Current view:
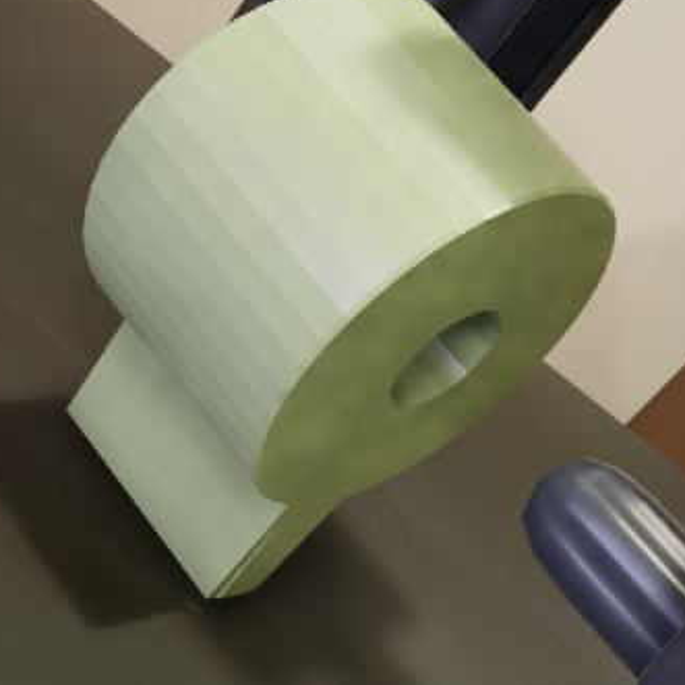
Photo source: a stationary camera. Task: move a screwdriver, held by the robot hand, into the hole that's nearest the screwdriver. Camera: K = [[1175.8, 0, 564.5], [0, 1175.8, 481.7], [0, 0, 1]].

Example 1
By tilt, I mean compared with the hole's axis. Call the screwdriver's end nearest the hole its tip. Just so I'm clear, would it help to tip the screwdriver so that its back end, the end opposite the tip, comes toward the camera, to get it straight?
Yes
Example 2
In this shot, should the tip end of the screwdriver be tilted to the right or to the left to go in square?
It should be tilted to the right.
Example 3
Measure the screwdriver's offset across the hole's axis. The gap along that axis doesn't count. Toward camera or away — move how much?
5.3 mm toward the camera.
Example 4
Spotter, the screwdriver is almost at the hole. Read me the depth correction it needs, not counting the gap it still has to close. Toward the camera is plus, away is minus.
+5.3 mm
